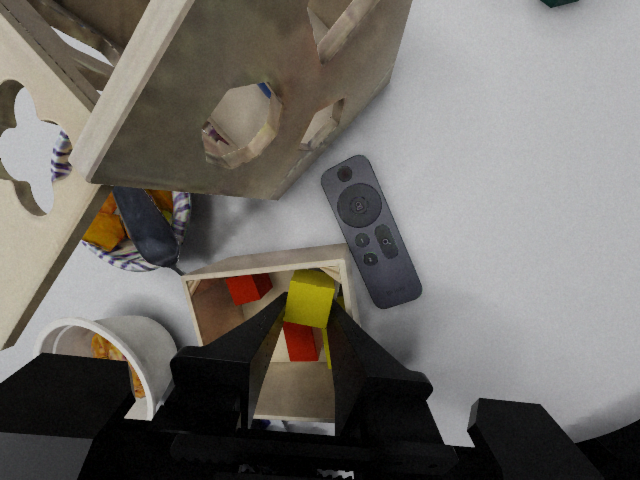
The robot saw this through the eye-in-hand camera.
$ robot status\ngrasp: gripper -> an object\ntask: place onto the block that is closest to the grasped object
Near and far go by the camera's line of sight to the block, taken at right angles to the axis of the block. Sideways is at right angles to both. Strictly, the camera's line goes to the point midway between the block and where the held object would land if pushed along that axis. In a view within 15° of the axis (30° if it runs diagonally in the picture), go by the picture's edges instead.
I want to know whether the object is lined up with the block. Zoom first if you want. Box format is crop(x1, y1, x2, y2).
crop(260, 260, 360, 360)
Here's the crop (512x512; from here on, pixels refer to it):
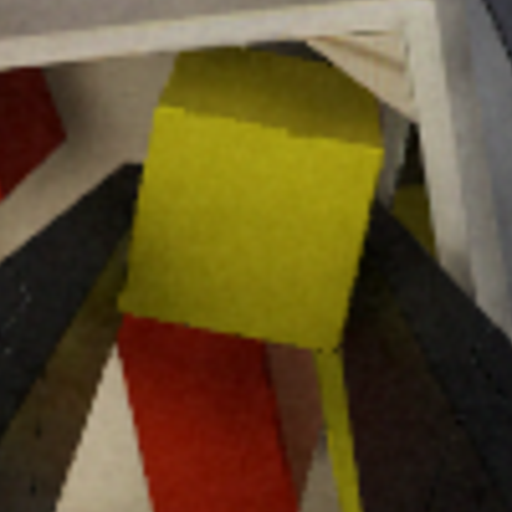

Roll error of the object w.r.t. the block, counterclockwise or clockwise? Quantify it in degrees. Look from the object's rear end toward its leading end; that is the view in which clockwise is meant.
clockwise, 2°

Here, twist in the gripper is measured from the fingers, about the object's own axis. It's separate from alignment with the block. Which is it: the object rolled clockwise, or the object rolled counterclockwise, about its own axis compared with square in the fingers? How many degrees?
clockwise, 2°

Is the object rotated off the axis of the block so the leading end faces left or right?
left

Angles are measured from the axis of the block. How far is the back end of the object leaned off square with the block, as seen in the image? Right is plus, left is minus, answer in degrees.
9°

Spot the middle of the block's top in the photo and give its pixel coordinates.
(316, 131)

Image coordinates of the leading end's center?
(261, 141)

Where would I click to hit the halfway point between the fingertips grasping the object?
(261, 198)

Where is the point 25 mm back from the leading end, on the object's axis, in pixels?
(249, 225)

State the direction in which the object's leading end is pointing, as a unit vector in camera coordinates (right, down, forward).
[0.02, -0.19, 0.98]

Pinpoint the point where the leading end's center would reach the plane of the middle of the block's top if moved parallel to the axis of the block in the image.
(279, 110)
